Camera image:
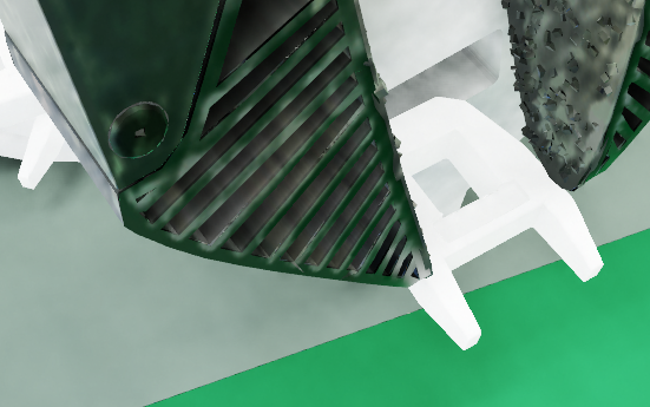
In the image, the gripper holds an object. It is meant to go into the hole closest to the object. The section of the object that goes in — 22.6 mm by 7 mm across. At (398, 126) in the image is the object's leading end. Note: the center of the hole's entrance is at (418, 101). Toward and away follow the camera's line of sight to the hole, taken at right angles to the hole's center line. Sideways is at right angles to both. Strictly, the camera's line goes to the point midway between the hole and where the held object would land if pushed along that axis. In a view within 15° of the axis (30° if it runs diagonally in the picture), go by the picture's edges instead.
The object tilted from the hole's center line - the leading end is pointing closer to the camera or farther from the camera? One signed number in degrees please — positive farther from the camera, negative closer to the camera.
-7
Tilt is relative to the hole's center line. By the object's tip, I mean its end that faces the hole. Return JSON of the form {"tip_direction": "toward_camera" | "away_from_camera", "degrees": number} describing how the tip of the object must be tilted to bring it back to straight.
{"tip_direction": "away_from_camera", "degrees": 7}
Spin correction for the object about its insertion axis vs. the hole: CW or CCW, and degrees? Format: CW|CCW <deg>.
CCW 7
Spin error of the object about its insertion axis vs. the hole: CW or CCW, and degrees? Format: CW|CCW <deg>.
CW 7
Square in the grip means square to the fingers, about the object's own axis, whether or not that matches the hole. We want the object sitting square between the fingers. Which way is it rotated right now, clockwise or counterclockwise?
Right now it's rotated clockwise, by 8°.
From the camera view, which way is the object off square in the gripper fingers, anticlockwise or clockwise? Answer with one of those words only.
clockwise
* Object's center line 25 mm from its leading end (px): (512, 271)
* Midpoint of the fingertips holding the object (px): (468, 211)
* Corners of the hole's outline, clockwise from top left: (330, 122), (503, 25), (498, 81), (336, 174)
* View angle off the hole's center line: 59 degrees
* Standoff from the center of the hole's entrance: 2.0 mm
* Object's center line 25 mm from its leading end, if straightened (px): (514, 260)
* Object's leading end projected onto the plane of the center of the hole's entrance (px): (389, 116)
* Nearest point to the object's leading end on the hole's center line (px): (426, 110)
